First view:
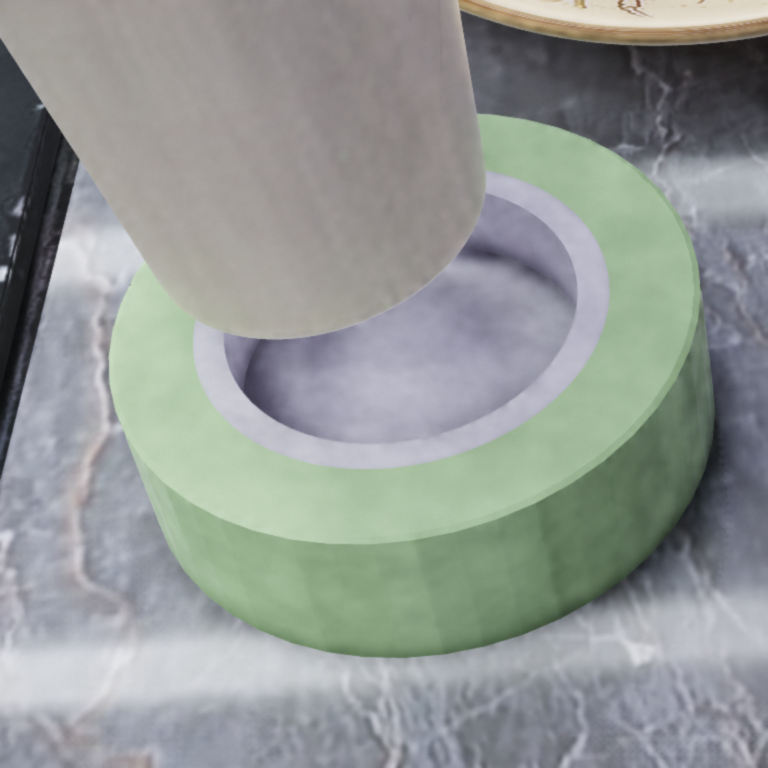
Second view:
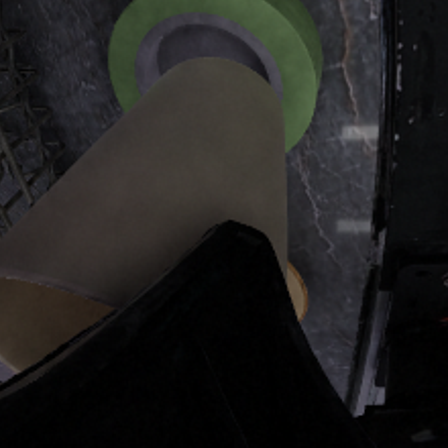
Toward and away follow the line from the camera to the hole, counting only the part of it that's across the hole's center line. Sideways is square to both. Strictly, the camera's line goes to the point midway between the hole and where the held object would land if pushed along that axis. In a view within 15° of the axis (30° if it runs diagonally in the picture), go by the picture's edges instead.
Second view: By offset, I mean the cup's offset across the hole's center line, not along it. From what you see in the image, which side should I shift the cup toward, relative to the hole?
The left

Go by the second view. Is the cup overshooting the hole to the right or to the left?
right

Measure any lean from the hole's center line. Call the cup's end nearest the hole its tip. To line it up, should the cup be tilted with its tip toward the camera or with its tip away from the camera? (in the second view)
Tilt it 2° with its tip toward the camera.

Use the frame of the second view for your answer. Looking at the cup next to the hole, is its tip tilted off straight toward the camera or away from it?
Its tip is tilted off away from the camera.

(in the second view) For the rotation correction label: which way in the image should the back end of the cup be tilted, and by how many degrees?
Left, 4°

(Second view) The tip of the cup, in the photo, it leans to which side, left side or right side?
left
